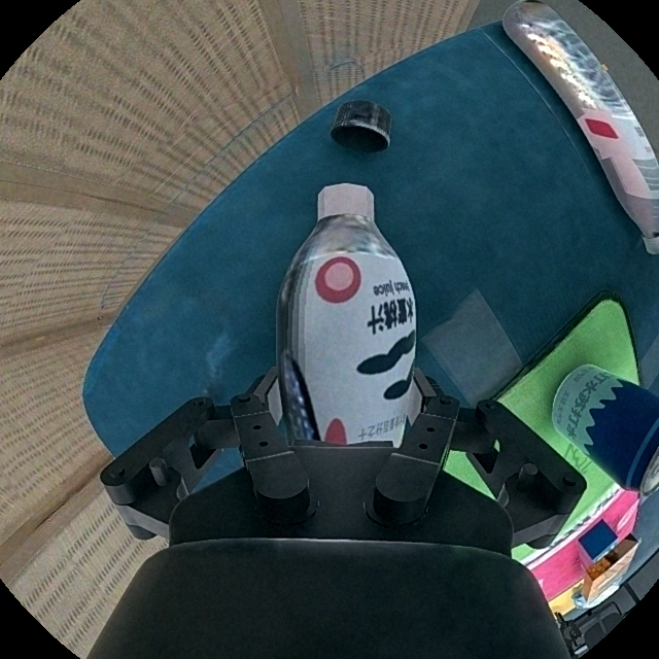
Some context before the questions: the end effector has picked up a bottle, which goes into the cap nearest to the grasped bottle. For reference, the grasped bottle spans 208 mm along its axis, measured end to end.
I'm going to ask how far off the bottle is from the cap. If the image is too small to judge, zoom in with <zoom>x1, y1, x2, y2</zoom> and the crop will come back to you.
<zoom>120, 20, 480, 380</zoom>
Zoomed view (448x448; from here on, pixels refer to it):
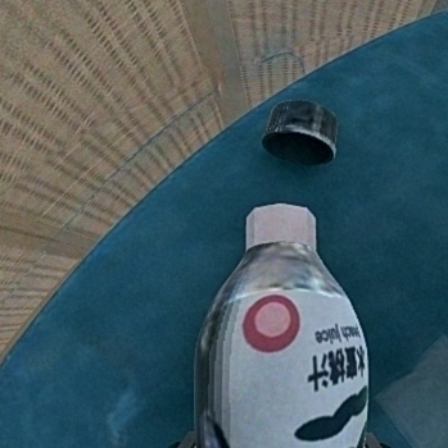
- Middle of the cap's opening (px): (297,149)

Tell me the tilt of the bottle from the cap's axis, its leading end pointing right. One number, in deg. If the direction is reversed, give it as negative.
-12

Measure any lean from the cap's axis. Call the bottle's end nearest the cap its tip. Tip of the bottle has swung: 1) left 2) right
1
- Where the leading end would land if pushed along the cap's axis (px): (297,141)

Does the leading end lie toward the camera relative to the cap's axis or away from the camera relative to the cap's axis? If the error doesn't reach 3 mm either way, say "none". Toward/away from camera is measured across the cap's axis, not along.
Toward
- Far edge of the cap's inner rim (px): (294,162)
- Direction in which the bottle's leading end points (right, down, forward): [0.00, -1.00, -0.08]

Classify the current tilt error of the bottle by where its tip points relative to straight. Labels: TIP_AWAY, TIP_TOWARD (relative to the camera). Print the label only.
TIP_AWAY

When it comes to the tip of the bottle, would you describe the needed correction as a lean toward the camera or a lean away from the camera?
Toward
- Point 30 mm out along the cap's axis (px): (285,207)
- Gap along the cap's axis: 37.4 mm
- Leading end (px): (280,217)
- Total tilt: 13 degrees
